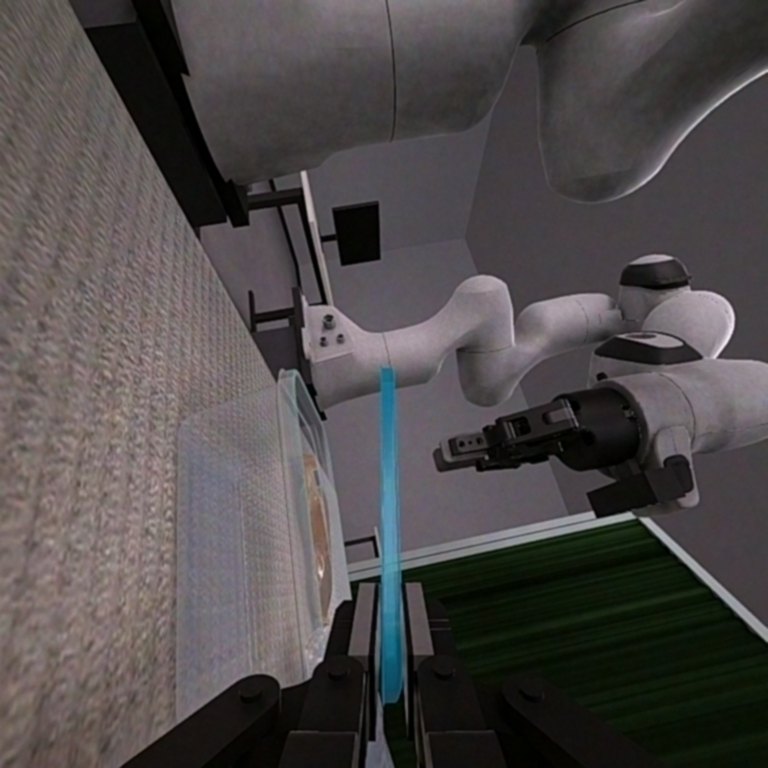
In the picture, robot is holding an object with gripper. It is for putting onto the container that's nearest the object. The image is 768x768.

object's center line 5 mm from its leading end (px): (391,524)

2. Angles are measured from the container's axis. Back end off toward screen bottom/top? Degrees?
Toward screen bottom, 11°

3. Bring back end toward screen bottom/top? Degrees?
Toward screen top, 11°
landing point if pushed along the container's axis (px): (333,534)

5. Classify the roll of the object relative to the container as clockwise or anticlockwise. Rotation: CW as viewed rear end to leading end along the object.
clockwise

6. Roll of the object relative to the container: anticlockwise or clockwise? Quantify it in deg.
17 deg clockwise

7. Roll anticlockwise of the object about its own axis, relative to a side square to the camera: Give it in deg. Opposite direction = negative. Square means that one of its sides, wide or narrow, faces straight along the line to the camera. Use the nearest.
-22
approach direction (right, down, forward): [-0.98, 0.18, -0.07]
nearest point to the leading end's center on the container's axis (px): (381,524)

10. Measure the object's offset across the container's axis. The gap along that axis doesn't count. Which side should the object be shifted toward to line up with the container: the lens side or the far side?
the lens side

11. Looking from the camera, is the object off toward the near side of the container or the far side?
Far side
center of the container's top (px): (330,535)
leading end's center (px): (381,524)
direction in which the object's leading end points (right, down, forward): [-1.00, 0.01, 0.00]
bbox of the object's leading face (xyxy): [380, 345, 382, 709]
